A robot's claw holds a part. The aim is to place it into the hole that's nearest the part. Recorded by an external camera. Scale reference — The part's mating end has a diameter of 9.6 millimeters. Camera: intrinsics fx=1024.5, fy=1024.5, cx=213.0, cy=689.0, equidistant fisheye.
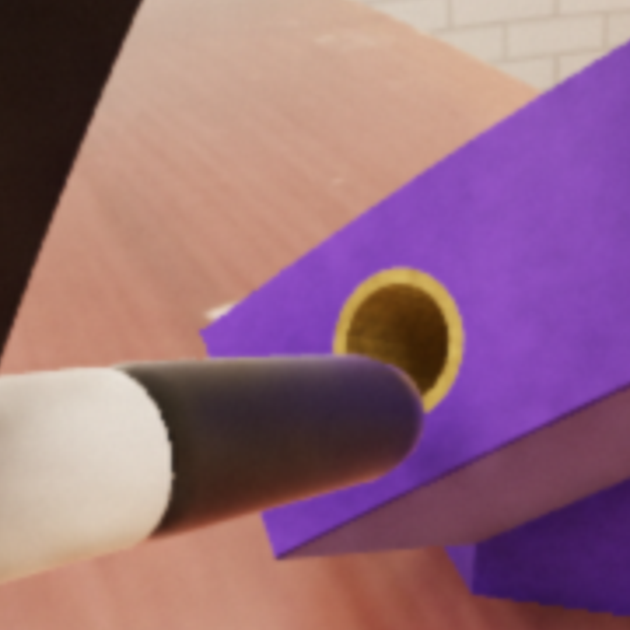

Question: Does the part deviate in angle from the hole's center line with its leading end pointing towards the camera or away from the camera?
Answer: away

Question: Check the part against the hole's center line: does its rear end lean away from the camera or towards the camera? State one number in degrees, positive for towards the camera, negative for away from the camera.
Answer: 5.9

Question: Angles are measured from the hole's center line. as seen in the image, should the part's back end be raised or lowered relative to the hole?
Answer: it should be raised.

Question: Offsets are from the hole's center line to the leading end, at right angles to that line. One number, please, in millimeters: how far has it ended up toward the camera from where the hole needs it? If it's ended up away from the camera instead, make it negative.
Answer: +5.1 mm
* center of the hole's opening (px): [395, 344]
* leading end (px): [385, 414]
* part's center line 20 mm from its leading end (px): [214, 440]
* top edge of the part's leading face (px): [389, 361]
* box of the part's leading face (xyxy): [340, 361, 433, 467]
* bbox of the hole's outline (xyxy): [345, 283, 449, 407]
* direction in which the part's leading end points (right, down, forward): [0.64, -0.29, 0.72]
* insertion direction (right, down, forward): [0.70, -0.15, 0.69]
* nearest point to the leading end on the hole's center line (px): [342, 334]
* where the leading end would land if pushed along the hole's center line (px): [437, 420]
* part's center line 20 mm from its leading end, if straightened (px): [192, 398]
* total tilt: 8.8 degrees
